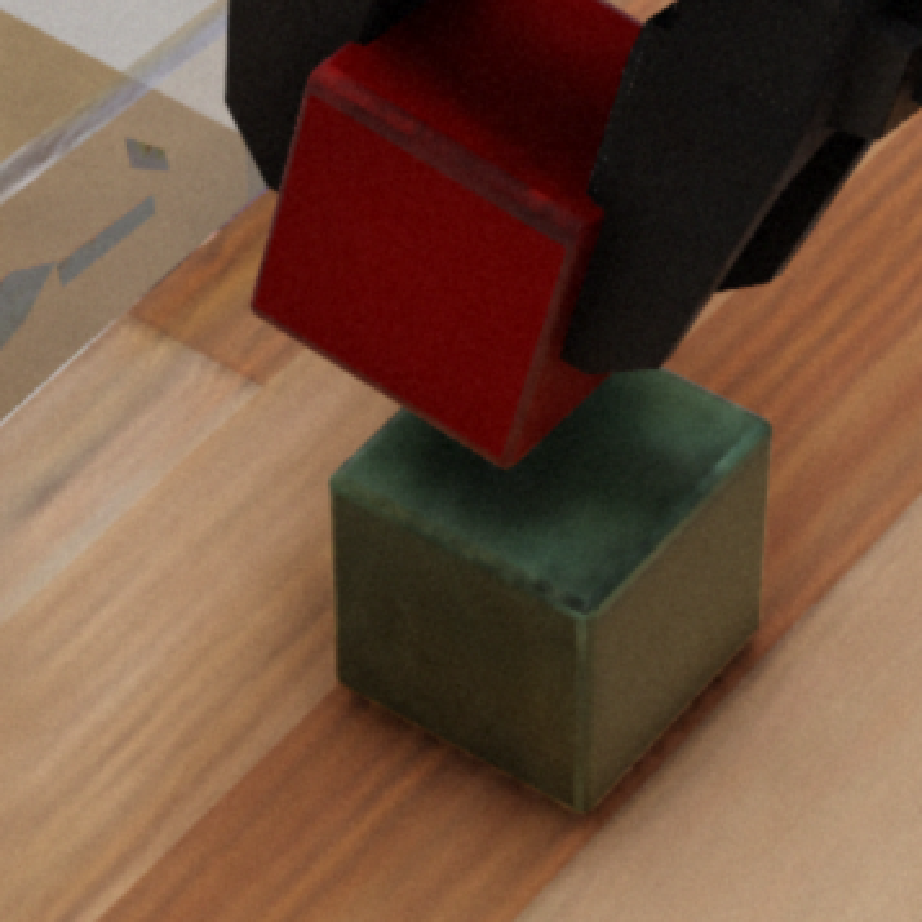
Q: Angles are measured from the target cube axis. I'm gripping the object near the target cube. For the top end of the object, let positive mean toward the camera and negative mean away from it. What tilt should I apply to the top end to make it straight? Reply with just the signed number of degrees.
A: 2.2
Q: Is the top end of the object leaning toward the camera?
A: No
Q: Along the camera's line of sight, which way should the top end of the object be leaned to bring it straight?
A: Toward the camera
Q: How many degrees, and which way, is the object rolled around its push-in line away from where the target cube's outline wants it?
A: 2.3° counterclockwise.
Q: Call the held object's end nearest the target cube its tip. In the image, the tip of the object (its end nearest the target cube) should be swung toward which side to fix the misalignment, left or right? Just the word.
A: right
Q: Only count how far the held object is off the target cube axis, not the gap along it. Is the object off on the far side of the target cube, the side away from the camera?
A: Yes
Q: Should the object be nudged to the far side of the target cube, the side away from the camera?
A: No
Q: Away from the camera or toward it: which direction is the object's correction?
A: Toward the camera.
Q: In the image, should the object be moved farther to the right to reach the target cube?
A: Yes
